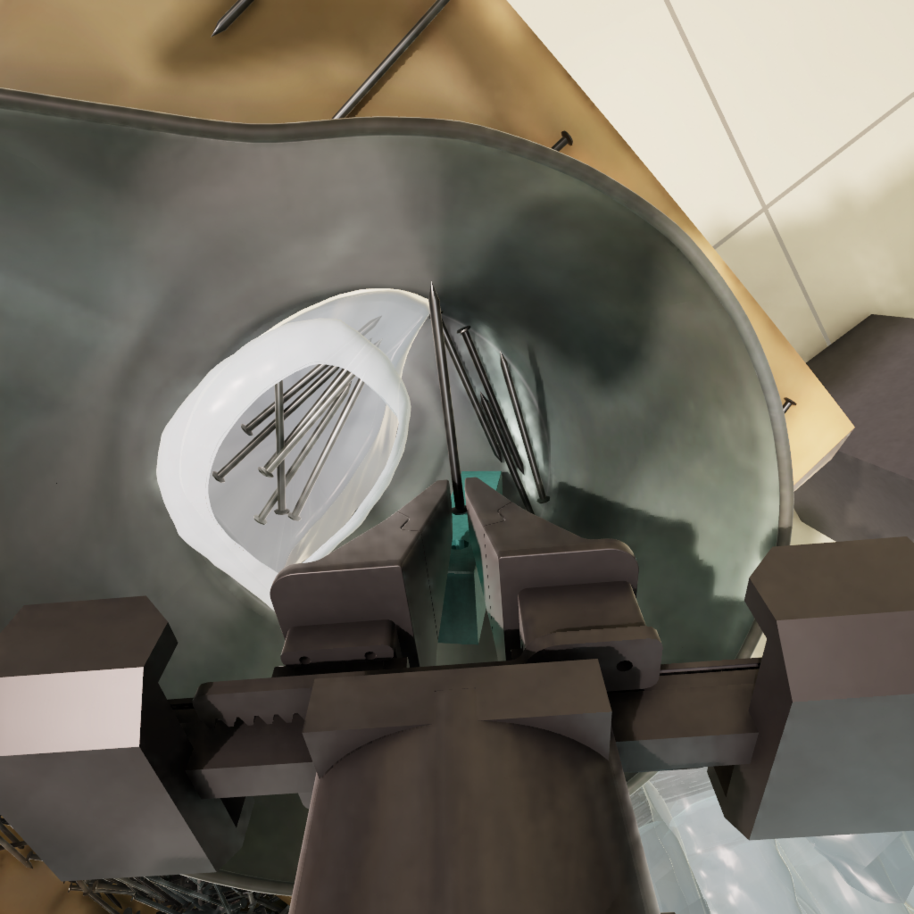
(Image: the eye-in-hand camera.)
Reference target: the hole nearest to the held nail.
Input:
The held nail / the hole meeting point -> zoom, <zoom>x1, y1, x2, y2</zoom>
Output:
<zoom>390, 410, 540, 560</zoom>
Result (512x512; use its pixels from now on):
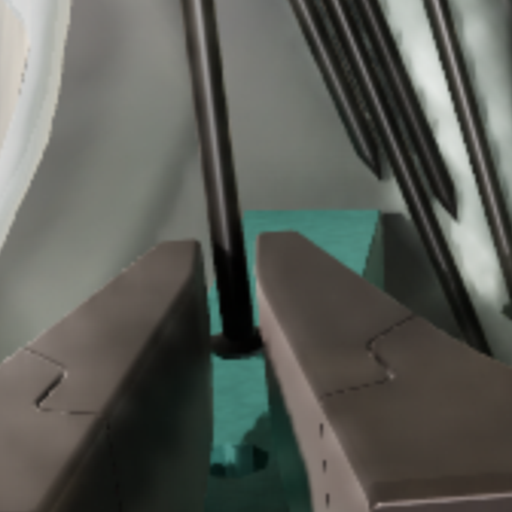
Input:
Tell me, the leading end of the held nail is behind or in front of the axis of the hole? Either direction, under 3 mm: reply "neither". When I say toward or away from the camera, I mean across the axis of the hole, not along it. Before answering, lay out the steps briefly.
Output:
Leading end at [241, 348], hole at [232, 460]
Gap along the axis ≈ 12.9 mm
Pushed straight in, it lands at [248, 465]
Its miss has a component of 6.8 px toward the viewer
Scale that way ≈ 4.59 px/mm
Offset = 6.8 / 4.59 = 1.5 mm
=> neither
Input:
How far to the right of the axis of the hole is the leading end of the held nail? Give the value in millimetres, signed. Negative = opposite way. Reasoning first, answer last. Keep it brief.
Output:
Leading end at [241, 348], hole at [232, 460]
Gap along the axis ≈ 12.9 mm
Pushed straight in, it lands at [248, 465]
Its miss has a component of 16.1 px to the right
Scale that way ≈ 9.91 px/mm
Offset = 16.1 / 9.91 = 1.6 mm
=> 1.6
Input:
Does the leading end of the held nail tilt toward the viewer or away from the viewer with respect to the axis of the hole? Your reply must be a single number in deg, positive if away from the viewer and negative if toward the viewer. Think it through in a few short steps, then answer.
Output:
If it were straight, the held nail would be seen about 66° from end-on
It's seen about 66° from end-on
Its rear end leans 66 - 66 = 0°
=> 0
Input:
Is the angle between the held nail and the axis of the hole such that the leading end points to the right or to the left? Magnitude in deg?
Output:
Right, 3 degrees
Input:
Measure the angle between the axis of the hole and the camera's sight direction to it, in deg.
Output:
63 degrees
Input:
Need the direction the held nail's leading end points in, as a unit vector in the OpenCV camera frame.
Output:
[0.12, 0.94, 0.33]
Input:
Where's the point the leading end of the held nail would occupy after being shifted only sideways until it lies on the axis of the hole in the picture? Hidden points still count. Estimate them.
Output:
[224, 343]
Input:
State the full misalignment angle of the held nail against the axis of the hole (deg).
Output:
3 degrees
